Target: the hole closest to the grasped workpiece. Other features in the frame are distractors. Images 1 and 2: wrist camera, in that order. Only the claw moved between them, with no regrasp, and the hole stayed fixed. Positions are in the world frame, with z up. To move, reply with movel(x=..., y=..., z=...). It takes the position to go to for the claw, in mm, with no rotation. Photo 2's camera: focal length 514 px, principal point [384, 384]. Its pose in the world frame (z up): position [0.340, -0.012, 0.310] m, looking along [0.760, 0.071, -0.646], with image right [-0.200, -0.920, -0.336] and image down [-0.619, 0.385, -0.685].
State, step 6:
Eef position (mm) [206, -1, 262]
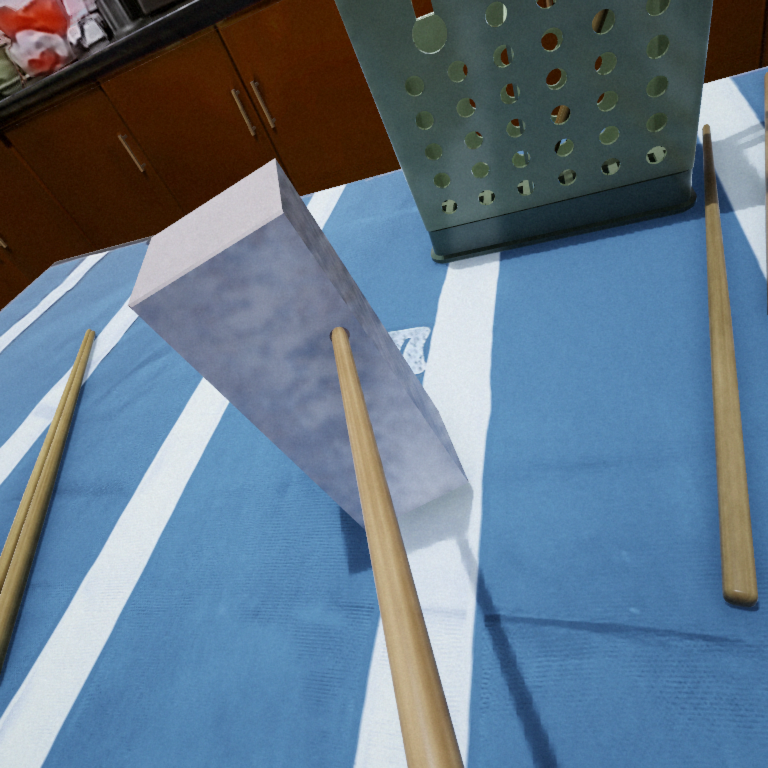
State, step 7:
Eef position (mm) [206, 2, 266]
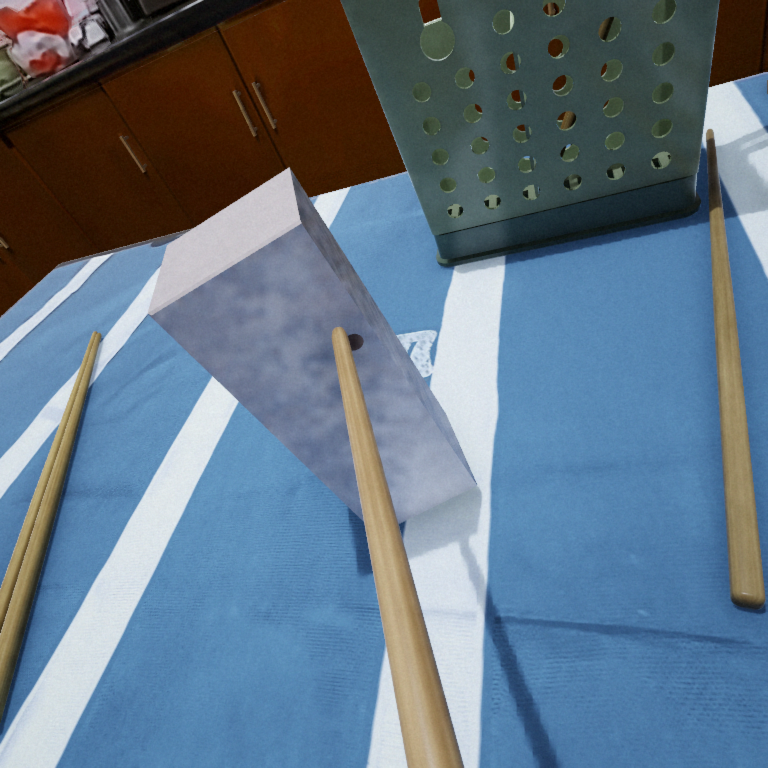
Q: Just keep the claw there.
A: movel(x=206, y=2, z=266)

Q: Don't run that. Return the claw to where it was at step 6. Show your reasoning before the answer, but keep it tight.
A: Now at [206, 2, 266]
Move by [0, -3, -4]
x: 206 + 0 = 206
y: 2 - 3 = -1
z: 266 - 4 = 262
Answer: movel(x=206, y=-1, z=262)
